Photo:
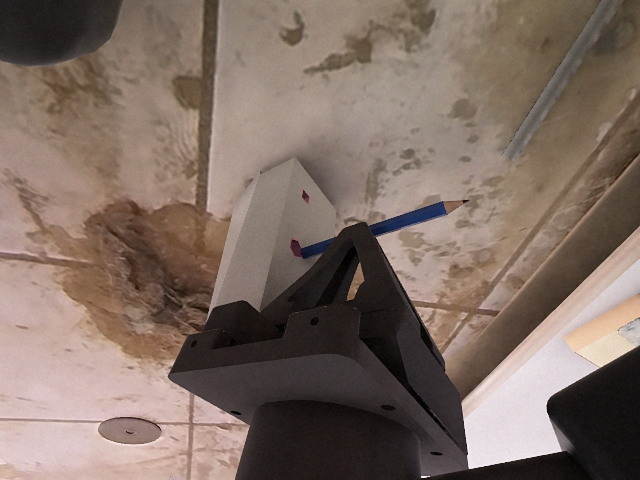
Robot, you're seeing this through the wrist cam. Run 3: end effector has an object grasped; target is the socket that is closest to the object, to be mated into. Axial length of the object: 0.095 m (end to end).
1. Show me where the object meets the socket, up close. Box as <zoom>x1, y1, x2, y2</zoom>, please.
<zoom>260, 200, 360, 300</zoom>
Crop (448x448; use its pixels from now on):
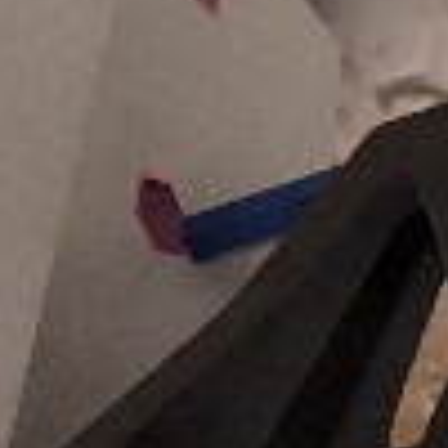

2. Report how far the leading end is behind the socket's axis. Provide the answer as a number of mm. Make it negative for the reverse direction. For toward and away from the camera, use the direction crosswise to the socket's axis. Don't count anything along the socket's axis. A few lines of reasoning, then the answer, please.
Leading end at [195, 241], socket at [162, 216]
Gap along the axis ≈ 1.8 mm
Pushed straight in, it lands at [184, 244]
Its miss has a component of 11.5 px away from the viewer
Scale that way ≈ 3.86 px/mm
Offset = 11.5 / 3.86 = 3.0 mm
=> +3.0

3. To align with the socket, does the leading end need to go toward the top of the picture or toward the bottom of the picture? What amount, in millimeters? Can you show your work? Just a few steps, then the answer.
Leading end at [195, 241], socket at [162, 216]
Gap along the axis ≈ 1.8 mm
Pushed straight in, it lands at [184, 244]
Its miss has a component of 33.4 px toward the bottom of the picture
Scale that way ≈ 7.46 px/mm
Offset = 33.4 / 7.46 = 4.5 mm
=> 4.5 mm up
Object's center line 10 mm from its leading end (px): [257, 221]
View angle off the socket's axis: 59 degrees
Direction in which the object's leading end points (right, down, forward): [-0.84, 0.28, 0.46]
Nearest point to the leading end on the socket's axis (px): [174, 213]
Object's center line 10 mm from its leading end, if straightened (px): [258, 220]
